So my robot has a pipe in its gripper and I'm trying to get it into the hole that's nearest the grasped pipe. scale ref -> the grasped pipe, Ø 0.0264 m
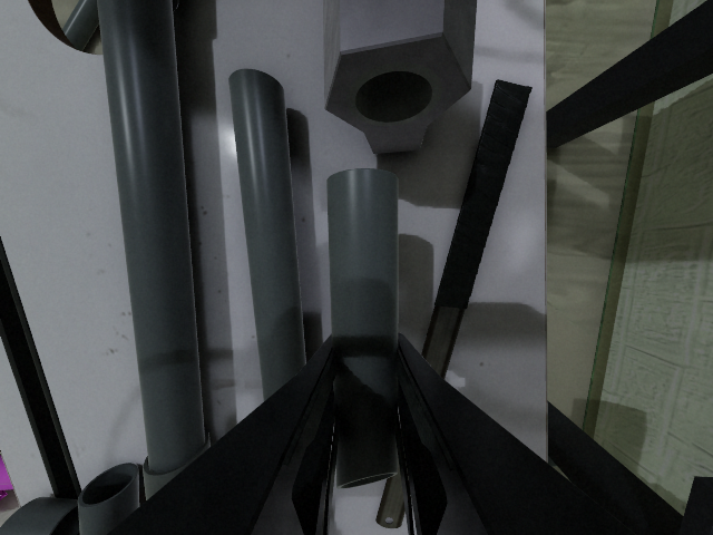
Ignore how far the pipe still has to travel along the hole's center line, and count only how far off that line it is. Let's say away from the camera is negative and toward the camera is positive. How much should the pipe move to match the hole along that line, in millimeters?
-4 mm

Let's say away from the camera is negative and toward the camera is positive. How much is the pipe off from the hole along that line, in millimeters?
+4 mm

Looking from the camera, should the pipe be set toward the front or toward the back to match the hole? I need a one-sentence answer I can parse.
It should be set toward the back.

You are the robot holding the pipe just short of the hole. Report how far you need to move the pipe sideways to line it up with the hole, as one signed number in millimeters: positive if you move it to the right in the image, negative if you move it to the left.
+11 mm

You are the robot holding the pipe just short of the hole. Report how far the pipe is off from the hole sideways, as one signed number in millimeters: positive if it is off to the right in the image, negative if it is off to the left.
-11 mm

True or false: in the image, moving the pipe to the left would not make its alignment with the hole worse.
False
